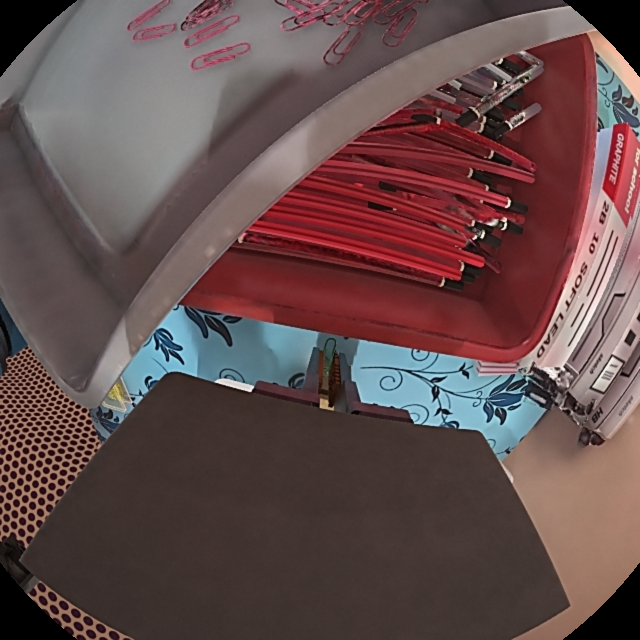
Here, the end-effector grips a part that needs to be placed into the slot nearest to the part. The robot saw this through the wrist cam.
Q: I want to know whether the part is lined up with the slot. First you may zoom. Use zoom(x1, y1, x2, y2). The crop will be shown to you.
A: zoom(280, 320, 380, 420)
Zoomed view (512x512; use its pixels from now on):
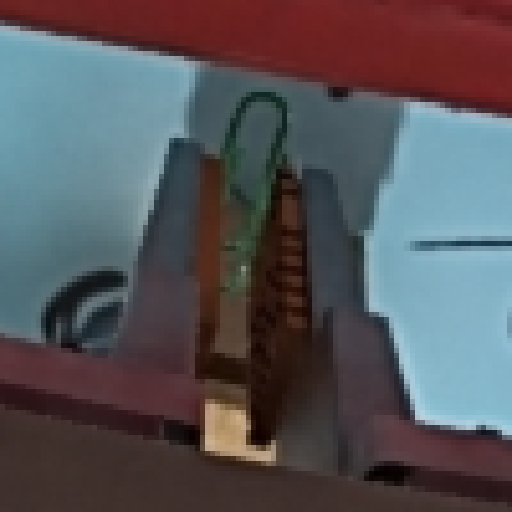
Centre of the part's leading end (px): (209, 293)
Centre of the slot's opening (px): (226, 369)
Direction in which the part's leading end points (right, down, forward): [-0.27, 0.90, 0.34]
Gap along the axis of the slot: 17.1 mm
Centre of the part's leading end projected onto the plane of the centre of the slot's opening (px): (176, 388)
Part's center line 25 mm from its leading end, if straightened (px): (265, 135)
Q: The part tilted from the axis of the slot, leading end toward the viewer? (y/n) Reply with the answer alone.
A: Yes
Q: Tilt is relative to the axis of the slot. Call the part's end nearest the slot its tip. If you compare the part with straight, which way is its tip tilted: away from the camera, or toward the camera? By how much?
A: Toward the camera, 6 degrees
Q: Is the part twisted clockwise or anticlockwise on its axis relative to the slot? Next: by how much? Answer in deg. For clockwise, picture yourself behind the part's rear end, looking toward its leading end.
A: Can't tell exactly from this view: somewhere between 18° clockwise and 15° anticlockwise. I'd look again from closer, or from another side.
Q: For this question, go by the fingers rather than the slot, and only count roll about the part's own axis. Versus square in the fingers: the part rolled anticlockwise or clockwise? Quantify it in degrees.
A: Hard to tell from this view: somewhere between 16° clockwise and 18° anticlockwise. A closer look or another angle would help.
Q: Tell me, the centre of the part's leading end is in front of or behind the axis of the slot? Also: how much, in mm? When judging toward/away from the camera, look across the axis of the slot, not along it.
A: In front, 7.6 mm
